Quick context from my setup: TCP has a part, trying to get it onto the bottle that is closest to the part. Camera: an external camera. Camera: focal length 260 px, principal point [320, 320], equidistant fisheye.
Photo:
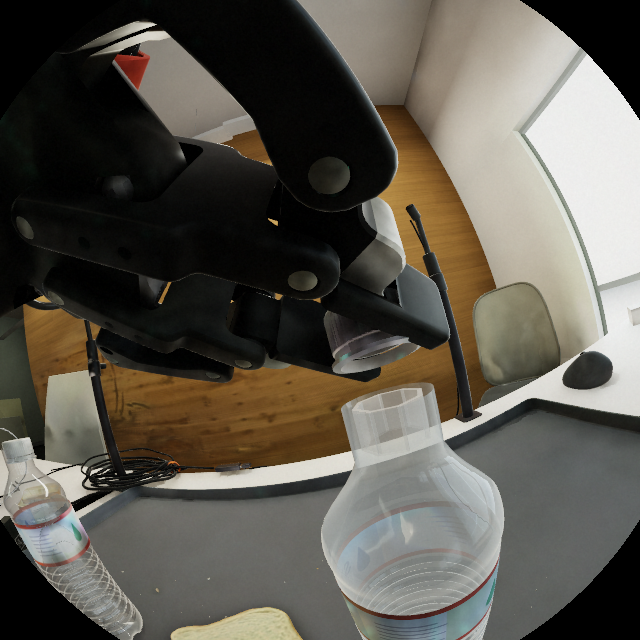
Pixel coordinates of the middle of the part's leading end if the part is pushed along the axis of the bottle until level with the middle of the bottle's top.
[389, 398]

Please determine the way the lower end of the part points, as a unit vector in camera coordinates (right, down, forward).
[0.23, 0.88, -0.40]

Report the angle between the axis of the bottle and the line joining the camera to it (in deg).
77 degrees

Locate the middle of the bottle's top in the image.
[387, 399]

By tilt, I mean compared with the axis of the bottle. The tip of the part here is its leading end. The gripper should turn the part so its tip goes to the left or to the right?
So the tip goes to the left.

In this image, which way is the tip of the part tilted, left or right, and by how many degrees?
Right, 3 degrees

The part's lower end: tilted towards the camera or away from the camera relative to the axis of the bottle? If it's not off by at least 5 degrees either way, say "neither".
Towards

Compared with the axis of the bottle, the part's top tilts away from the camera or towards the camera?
Away

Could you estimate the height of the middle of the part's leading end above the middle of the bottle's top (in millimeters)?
11.8 mm

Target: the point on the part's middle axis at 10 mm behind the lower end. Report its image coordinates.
[369, 327]

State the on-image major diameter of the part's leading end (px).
97 px

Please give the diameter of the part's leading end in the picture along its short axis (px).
20 px

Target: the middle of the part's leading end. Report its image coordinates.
[380, 359]

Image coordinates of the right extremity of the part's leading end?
[425, 343]
